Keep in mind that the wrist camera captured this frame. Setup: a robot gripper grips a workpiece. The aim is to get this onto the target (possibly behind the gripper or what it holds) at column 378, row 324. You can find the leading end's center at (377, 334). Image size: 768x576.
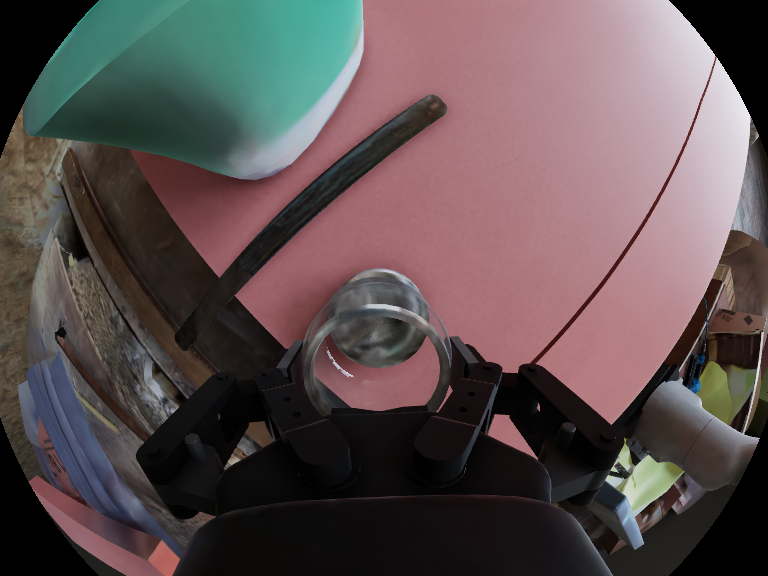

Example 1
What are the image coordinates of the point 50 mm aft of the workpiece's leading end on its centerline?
(376, 368)

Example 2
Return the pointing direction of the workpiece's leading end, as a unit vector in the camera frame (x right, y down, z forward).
[-0.02, -0.16, 0.99]

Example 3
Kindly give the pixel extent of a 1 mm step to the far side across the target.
1.4

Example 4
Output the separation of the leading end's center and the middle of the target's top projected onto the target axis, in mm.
7.3 mm

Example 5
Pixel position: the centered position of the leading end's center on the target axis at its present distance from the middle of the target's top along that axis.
(378, 327)

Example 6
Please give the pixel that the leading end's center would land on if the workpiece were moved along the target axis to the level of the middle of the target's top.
(377, 331)

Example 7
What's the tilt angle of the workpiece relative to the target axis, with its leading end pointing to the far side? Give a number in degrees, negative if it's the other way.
+1

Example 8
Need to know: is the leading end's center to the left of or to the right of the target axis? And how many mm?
left, 0.5 mm

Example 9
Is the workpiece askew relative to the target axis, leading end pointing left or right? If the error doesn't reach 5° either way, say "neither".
neither

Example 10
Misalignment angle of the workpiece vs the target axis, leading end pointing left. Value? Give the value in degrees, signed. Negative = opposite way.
+1

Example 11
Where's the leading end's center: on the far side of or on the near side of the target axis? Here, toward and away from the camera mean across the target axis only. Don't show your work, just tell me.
far side

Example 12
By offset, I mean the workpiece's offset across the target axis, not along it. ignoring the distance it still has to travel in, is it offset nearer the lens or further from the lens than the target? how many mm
further from the lens, 4.8 mm
